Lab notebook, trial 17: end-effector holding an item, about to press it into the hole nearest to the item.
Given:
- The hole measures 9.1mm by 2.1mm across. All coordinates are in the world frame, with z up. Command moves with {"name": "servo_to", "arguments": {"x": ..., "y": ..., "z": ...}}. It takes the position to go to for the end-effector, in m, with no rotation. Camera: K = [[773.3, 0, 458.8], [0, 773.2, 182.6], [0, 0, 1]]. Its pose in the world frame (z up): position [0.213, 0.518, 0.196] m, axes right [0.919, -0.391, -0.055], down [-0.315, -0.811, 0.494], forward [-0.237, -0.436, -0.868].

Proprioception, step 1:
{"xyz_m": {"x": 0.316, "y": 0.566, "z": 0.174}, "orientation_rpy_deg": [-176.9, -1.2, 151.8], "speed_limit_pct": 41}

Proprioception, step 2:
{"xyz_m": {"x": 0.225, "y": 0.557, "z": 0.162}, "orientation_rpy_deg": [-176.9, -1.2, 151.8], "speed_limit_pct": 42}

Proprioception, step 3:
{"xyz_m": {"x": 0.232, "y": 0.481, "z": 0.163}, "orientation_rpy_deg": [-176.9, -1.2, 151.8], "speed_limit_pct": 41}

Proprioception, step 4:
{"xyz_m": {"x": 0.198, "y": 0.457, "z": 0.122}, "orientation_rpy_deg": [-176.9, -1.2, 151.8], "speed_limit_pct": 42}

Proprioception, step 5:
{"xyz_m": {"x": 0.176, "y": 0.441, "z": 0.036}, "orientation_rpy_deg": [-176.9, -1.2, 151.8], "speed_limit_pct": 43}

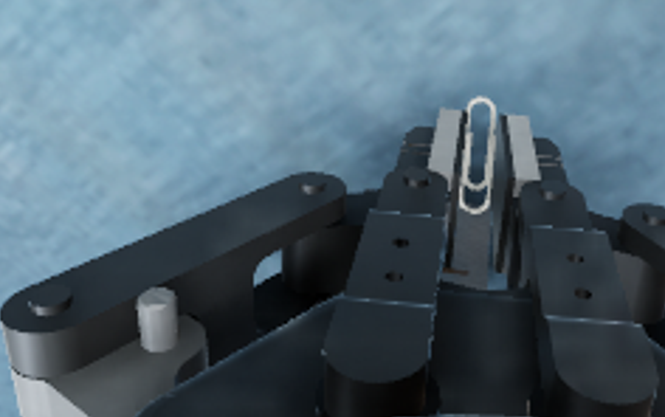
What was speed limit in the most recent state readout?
43%
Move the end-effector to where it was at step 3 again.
{"name": "servo_to", "arguments": {"x": 0.232, "y": 0.481, "z": 0.163}}
